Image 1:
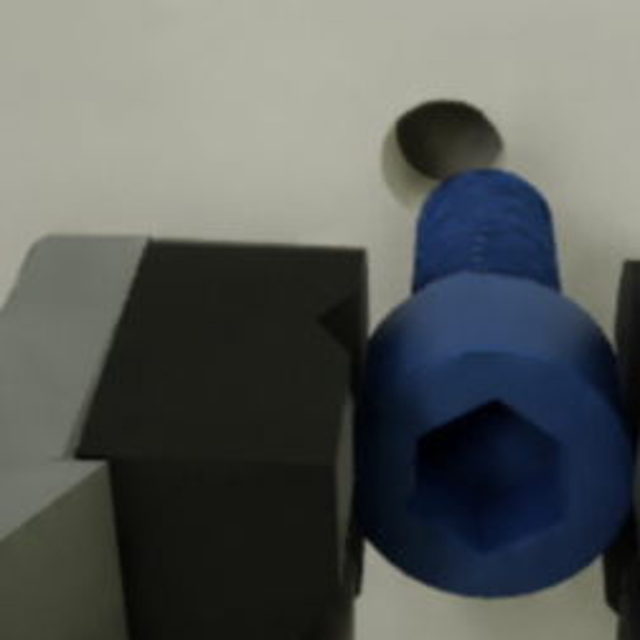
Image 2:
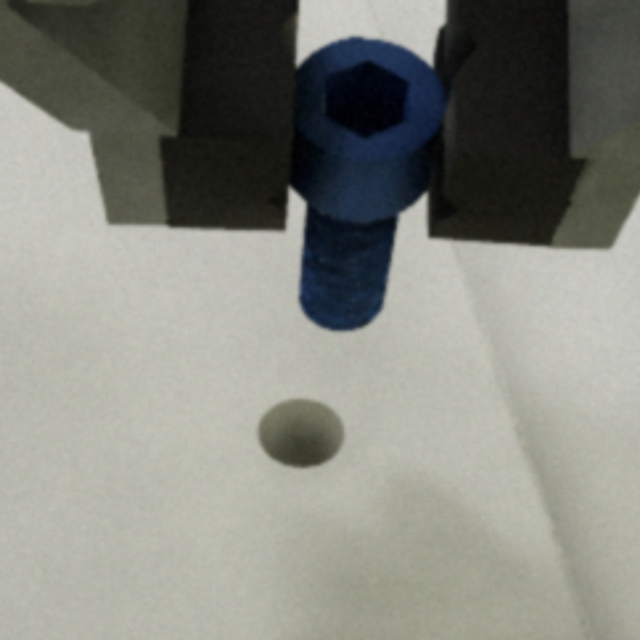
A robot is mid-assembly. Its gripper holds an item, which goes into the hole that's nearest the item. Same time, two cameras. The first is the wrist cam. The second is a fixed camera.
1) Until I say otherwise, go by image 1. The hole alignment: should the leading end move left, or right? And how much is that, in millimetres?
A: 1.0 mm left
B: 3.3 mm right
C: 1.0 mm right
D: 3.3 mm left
D
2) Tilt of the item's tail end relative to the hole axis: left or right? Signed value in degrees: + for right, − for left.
1
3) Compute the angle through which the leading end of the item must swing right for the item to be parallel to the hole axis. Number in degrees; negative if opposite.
1
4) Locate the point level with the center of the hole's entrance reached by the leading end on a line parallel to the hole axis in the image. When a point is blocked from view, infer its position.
(488, 159)
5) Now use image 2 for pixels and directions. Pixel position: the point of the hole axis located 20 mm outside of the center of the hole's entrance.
(306, 303)
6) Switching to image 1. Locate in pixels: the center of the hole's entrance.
(443, 161)
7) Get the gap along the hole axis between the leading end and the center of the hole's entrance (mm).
21.0 mm
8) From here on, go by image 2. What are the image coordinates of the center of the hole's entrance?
(301, 431)
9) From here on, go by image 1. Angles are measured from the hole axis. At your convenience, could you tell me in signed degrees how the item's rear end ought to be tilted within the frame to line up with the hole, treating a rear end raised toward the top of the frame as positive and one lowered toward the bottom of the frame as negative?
+9°
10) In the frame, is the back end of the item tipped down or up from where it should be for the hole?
down
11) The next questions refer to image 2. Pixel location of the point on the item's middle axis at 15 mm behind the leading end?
(353, 199)
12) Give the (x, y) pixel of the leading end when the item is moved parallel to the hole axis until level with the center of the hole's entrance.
(332, 431)
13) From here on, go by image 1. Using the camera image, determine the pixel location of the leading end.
(484, 227)
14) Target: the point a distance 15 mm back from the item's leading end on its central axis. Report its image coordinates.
(486, 341)
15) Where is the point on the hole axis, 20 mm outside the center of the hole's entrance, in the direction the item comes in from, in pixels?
(430, 224)
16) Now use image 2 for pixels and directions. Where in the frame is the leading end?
(341, 296)
